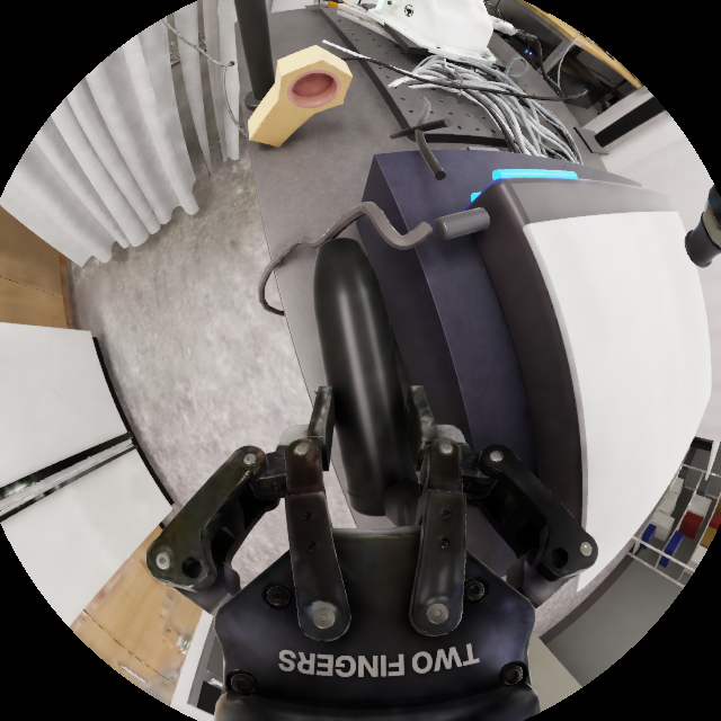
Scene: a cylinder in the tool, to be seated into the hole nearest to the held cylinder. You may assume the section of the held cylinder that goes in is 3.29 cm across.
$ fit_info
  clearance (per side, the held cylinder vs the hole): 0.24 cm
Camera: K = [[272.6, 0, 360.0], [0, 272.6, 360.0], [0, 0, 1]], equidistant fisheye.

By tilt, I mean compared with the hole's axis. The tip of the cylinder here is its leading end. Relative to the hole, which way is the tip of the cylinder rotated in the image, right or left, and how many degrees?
Right, 3 degrees

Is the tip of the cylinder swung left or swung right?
It's swung right.

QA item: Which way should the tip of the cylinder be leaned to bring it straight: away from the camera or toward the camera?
The tip should be leaned 7° toward the camera.

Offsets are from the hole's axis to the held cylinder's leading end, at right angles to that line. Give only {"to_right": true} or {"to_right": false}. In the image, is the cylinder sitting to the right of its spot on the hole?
{"to_right": false}

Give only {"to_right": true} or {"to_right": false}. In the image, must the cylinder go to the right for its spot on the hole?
{"to_right": true}
